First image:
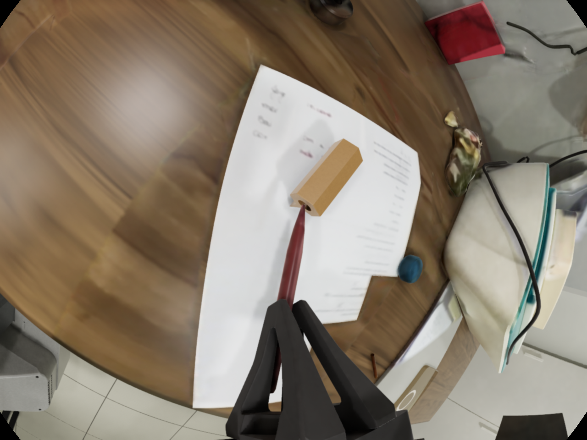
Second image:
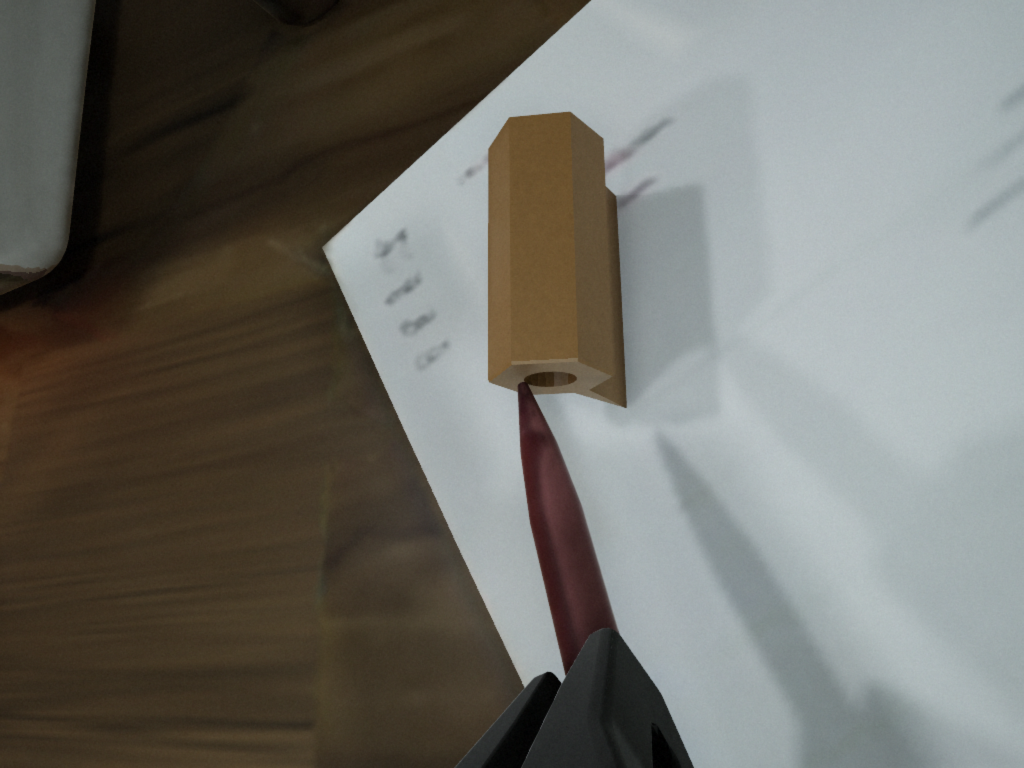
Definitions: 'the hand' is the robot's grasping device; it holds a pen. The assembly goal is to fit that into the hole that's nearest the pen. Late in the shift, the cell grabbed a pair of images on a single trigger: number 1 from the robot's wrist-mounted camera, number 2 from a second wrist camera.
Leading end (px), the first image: (303, 204)
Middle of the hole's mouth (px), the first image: (304, 205)
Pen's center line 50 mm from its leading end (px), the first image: (288, 286)
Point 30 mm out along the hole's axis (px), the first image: (274, 242)
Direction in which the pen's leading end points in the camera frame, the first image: [0.19, -0.94, 0.27]
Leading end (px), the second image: (522, 383)
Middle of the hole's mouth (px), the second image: (550, 379)
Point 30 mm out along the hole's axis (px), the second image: (553, 536)
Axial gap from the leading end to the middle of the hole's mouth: 0.16 cm
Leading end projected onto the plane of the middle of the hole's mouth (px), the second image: (522, 375)
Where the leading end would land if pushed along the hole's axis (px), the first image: (305, 202)

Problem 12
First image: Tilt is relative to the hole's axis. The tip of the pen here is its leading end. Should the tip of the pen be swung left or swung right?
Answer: It should be swung right.

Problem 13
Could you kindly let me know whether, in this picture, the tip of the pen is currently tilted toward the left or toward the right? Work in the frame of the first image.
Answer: The tip is tilted toward the left.

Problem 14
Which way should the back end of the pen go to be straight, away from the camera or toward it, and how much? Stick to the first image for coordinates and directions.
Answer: Away from the camera, 6.1 degrees.

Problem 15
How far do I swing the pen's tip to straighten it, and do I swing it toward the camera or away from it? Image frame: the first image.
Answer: 6.1°, toward the camera

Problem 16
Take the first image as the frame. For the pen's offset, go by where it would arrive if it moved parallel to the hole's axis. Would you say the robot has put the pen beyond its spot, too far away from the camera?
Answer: No

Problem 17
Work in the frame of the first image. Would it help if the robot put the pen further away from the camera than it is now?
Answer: Yes
